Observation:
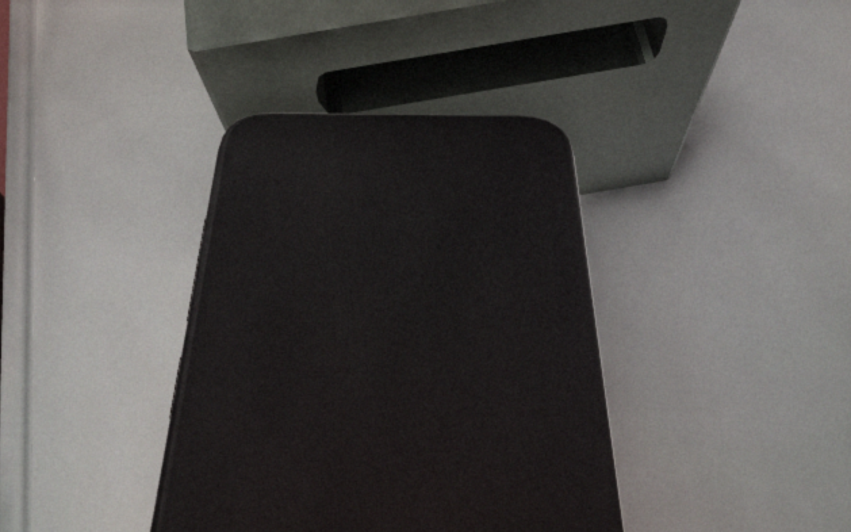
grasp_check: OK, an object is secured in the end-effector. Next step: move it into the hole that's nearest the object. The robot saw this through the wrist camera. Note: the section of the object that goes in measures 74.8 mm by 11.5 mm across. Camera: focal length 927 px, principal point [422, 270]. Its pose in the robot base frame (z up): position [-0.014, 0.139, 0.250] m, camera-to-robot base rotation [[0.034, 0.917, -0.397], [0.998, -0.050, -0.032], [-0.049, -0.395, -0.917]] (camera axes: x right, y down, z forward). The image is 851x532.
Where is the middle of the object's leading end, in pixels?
[396, 127]
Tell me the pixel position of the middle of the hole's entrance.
[490, 68]
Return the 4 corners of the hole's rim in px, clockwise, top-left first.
[311, 74], [670, 15], [656, 62], [322, 117]
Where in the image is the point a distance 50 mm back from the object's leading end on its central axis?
[393, 320]
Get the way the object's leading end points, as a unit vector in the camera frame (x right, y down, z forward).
[-0.01, -0.80, 0.59]
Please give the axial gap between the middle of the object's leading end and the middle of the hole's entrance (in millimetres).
15 mm
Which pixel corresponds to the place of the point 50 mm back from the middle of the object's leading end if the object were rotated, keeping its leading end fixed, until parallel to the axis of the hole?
[434, 342]
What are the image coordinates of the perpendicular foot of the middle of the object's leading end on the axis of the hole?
[503, 122]
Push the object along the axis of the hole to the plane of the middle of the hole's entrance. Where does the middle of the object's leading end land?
[386, 71]
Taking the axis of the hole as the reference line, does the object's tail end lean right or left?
Left
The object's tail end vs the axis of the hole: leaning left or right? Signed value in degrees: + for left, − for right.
7
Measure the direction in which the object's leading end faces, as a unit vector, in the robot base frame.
[-0.97, 0.02, -0.23]
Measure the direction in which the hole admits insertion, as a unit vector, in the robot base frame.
[-0.99, -0.13, 0.00]
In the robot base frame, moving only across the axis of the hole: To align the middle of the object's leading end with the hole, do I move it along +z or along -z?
-z
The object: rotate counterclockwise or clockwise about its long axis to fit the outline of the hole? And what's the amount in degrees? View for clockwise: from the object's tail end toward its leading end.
Counterclockwise, 5 deg
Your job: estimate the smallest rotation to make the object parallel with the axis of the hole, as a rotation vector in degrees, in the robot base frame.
[-2, 13, 8]
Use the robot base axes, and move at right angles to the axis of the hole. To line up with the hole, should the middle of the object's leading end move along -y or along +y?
+y
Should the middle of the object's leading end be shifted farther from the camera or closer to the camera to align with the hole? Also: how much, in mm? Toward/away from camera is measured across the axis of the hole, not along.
Farther, 7 mm
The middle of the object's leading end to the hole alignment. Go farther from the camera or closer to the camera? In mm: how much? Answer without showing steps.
Farther, 7 mm
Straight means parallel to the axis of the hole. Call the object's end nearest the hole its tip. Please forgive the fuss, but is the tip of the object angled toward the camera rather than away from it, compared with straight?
No
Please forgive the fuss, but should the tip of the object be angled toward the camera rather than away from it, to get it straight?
Yes
